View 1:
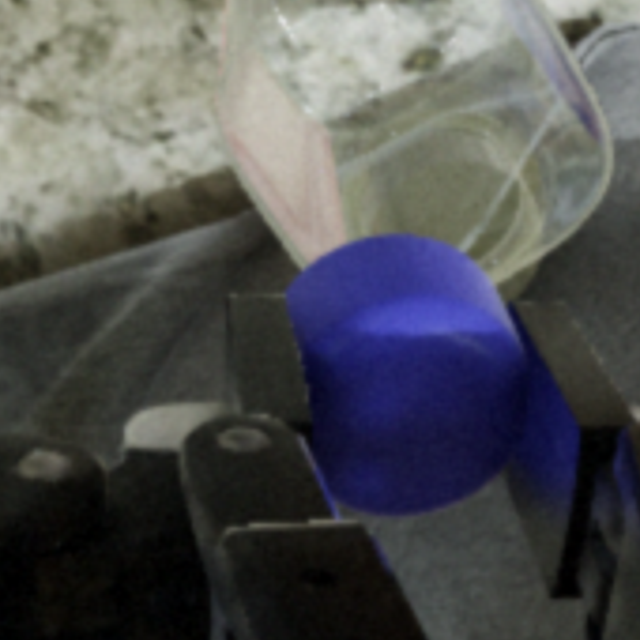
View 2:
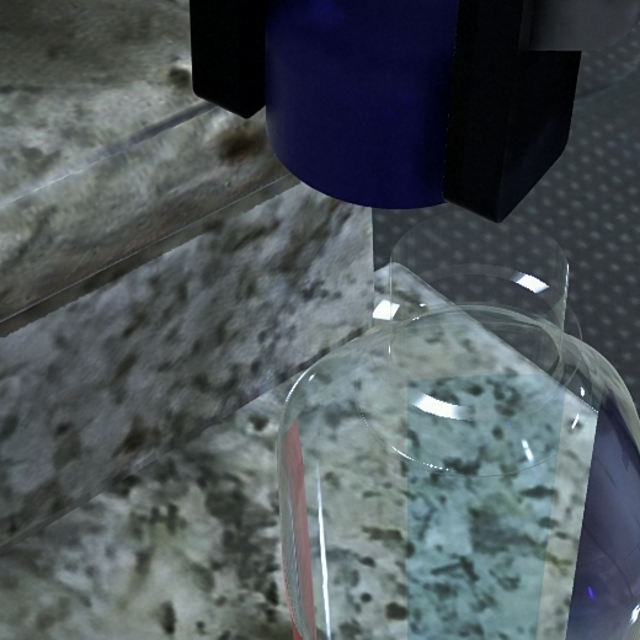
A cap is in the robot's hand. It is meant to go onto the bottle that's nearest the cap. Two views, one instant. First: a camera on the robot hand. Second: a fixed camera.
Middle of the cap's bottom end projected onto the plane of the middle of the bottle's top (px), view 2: (392, 258)
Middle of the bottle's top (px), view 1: (456, 244)
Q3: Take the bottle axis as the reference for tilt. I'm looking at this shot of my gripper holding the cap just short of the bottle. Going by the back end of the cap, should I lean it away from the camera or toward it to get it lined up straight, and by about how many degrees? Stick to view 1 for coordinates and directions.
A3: Toward the camera, 3°
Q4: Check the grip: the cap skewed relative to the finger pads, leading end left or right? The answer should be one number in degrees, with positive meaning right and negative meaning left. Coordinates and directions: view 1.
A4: -2
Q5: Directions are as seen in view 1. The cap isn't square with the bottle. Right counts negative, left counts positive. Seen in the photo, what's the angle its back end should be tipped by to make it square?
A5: 4°
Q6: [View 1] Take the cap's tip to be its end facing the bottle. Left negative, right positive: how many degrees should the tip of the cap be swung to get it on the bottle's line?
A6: 4°
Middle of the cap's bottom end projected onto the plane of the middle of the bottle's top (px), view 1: (373, 271)
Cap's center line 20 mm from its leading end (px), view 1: (413, 426)
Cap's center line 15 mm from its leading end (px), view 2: (394, 34)
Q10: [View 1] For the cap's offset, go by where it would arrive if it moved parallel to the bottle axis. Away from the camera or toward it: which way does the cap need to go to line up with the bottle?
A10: toward
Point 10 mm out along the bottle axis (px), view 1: (466, 273)
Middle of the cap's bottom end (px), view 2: (389, 128)
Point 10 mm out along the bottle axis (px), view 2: (482, 213)
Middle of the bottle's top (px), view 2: (479, 267)
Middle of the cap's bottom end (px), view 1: (386, 343)
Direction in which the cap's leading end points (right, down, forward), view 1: [-0.06, -0.37, 0.93]
